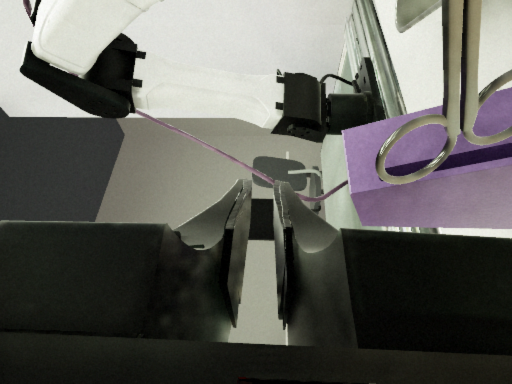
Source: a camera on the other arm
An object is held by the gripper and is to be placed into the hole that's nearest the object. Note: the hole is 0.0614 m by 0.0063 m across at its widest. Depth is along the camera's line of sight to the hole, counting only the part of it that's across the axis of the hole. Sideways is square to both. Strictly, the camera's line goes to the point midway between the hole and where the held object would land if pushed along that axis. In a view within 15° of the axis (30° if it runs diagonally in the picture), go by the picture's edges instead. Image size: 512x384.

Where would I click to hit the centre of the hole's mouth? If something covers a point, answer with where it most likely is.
[460, 159]
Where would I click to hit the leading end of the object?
[459, 158]
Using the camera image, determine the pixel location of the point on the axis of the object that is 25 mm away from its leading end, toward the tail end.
[460, 109]
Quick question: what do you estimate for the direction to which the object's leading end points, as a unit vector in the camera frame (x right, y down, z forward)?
[0.45, 0.53, 0.72]
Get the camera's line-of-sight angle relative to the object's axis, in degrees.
37
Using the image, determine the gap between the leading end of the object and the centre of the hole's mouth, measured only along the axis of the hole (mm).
8.7
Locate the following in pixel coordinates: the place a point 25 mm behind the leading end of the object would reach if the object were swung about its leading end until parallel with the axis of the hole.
[465, 111]
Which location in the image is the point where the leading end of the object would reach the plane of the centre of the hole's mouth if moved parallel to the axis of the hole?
[457, 171]
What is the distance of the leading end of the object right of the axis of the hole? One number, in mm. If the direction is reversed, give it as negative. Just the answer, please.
-0.5
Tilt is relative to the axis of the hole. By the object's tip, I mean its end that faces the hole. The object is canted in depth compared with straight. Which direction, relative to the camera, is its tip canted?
Toward the camera
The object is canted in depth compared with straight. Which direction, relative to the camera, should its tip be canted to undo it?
Away from the camera
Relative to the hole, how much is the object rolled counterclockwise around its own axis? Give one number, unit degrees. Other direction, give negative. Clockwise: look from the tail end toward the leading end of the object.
18
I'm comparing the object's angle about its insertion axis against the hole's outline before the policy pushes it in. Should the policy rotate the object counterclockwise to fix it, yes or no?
No.
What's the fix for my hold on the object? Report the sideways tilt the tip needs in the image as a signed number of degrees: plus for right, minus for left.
-3°
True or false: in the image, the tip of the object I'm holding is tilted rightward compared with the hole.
True
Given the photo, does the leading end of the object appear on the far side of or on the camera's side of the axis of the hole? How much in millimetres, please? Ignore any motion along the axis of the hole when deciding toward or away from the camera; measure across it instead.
5.4 mm to the camera's side
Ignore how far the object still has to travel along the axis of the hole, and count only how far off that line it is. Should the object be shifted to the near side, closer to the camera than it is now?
No
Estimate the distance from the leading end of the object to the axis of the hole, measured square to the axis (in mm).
5.4
